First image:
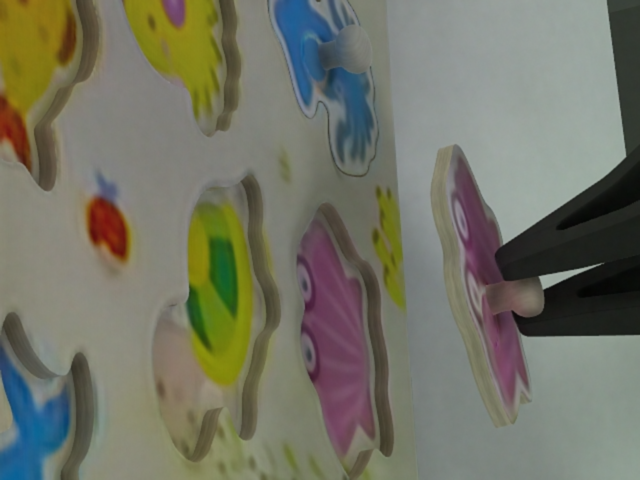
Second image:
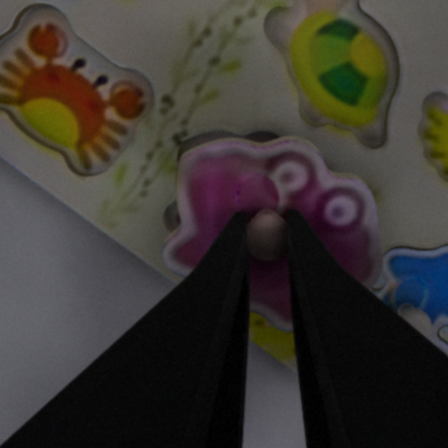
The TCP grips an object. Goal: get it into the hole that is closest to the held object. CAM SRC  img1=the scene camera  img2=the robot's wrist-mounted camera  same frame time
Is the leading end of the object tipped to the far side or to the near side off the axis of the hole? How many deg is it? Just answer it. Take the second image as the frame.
Near side, 5°

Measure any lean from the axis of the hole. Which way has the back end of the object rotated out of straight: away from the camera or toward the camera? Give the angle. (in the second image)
Away from the camera, 5°

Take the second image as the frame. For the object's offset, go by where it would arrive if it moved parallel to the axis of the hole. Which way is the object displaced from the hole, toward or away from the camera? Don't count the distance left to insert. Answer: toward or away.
toward

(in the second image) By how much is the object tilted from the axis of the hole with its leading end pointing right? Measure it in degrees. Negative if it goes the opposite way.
-1

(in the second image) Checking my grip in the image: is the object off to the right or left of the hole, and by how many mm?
Right, 7.8 mm

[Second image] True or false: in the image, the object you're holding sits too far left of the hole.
False
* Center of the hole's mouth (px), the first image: (344, 341)
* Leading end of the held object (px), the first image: (473, 289)
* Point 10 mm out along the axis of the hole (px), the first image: (383, 333)
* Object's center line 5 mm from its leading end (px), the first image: (494, 284)
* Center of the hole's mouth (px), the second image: (250, 202)
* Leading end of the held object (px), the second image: (274, 226)
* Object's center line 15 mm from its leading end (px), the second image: (276, 255)
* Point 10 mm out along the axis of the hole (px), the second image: (249, 212)
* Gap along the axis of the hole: 35.9 mm
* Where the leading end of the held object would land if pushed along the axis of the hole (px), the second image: (271, 187)
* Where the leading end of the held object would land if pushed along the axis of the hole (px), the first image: (327, 319)
